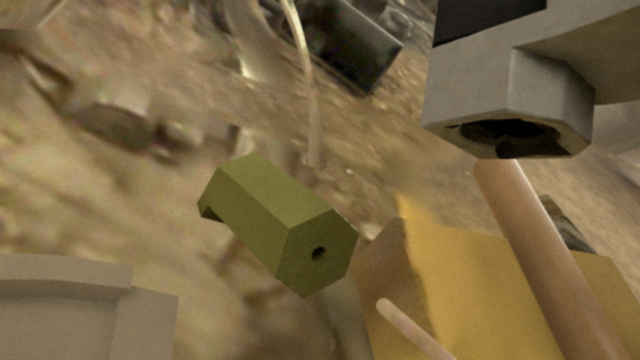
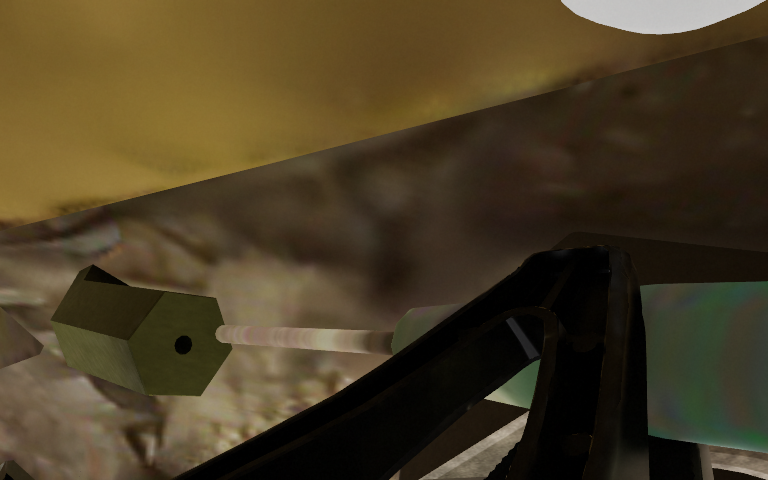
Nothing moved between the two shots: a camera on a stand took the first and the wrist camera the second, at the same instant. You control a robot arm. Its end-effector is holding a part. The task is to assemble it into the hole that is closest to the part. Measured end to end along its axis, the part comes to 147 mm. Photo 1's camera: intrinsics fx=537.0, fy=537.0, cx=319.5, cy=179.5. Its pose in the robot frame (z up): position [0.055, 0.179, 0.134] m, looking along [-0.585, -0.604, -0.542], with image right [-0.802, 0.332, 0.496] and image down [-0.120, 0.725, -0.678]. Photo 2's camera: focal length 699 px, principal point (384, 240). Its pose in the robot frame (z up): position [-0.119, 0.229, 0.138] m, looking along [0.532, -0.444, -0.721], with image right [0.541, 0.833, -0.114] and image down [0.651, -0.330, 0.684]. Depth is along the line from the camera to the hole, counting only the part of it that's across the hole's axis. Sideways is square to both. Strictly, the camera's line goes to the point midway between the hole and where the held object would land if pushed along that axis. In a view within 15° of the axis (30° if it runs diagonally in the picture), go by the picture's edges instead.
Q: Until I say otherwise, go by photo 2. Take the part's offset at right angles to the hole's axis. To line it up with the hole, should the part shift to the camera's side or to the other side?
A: the other side
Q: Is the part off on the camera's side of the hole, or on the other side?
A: the camera's side
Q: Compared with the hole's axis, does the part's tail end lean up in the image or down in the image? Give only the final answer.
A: Up
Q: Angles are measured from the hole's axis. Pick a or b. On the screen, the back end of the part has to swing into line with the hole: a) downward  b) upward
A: a
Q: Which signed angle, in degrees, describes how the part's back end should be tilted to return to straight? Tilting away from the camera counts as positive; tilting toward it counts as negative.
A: +2°
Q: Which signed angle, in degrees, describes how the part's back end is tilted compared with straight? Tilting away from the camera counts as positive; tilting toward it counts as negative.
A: -2°
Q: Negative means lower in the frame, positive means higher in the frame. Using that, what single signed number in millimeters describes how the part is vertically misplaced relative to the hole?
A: +4.4 mm
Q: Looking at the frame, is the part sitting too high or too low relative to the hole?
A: Too high
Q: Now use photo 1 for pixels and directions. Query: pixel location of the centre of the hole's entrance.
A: (318, 254)
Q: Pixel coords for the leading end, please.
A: (378, 301)
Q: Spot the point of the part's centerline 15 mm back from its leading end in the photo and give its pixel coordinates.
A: (418, 336)
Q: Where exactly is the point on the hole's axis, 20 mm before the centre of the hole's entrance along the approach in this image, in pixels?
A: (359, 289)
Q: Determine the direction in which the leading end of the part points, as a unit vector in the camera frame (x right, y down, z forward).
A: [-0.56, -0.40, 0.73]
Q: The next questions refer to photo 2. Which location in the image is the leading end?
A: (220, 333)
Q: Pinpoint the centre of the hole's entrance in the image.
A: (183, 345)
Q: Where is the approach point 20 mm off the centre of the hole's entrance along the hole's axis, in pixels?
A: (226, 355)
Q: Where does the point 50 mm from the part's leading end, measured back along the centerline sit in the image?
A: (369, 342)
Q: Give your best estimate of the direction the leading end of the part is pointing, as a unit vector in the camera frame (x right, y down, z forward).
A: [-0.68, 0.07, 0.73]
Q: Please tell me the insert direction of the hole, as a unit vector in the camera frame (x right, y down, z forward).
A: [-0.70, -0.01, 0.72]
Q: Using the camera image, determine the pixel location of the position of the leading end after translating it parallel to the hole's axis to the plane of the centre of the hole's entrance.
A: (172, 323)
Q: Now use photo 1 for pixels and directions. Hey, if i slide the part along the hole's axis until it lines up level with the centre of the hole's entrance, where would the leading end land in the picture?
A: (332, 261)
